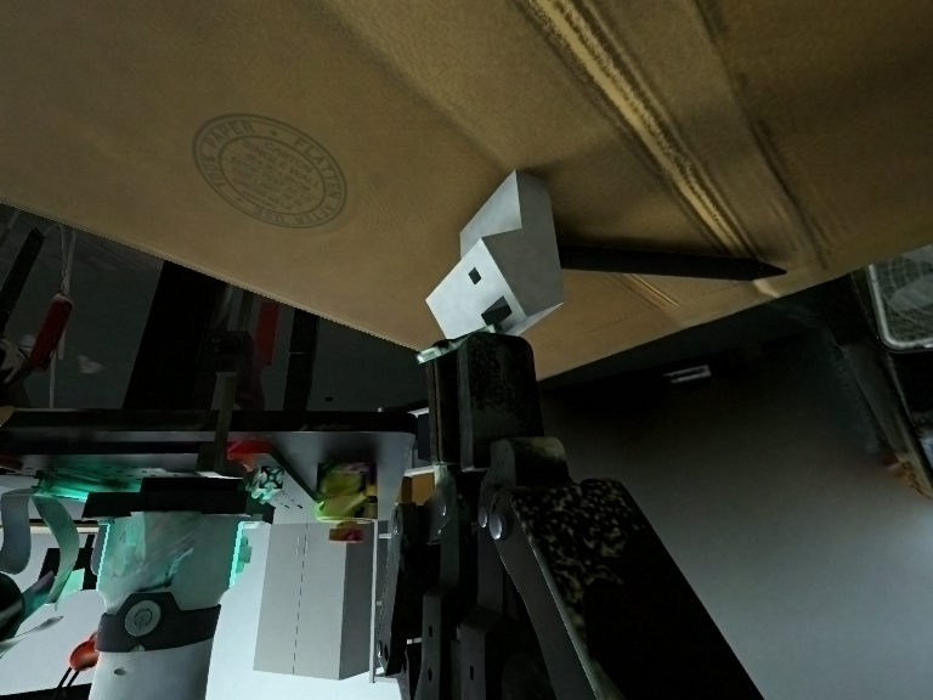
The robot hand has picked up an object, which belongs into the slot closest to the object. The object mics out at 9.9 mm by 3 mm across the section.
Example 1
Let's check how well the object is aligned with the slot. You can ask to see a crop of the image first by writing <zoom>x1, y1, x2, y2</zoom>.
<zoom>410, 260, 560, 410</zoom>
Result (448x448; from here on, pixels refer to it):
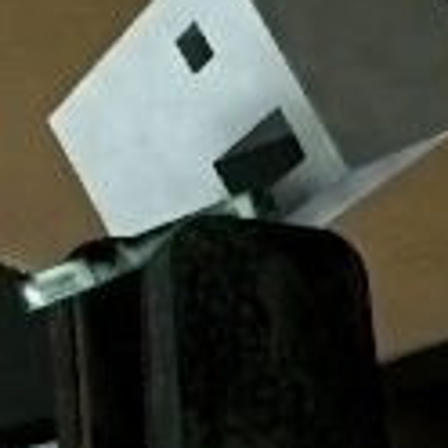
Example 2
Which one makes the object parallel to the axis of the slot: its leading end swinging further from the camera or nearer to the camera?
further
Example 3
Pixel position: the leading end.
[246, 207]
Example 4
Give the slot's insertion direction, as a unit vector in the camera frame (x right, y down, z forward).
[0.72, -0.31, 0.62]
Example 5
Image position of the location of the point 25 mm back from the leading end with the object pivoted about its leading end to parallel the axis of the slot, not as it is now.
[59, 284]
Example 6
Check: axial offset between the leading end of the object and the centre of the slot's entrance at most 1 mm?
no
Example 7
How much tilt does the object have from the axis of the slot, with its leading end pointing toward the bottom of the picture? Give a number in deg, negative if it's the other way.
0
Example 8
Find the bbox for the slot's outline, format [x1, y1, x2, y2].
[211, 105, 308, 212]
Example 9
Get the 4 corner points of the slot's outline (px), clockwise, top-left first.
[211, 163], [278, 105], [308, 157], [239, 212]
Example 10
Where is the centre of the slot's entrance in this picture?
[258, 160]
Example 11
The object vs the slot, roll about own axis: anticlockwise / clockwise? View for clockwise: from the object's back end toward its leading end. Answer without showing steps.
clockwise
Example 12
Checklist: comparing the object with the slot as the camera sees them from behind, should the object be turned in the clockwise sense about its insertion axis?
No
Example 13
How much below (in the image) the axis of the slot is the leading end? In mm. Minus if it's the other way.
4.0
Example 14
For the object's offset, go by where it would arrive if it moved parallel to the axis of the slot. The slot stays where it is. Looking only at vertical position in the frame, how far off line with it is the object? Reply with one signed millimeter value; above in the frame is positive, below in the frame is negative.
-4.0 mm
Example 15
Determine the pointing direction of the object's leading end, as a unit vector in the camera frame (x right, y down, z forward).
[0.78, -0.33, 0.53]
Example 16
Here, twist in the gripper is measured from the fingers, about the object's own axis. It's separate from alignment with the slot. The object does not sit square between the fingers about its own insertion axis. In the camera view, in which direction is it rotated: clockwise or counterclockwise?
Clockwise
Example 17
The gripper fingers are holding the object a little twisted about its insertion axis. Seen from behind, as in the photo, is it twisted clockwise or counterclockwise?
Clockwise
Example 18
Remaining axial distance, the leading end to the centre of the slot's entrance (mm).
4.1 mm
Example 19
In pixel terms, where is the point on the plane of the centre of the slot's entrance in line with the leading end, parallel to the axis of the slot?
[273, 196]
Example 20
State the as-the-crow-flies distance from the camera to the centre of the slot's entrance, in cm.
14.1 cm
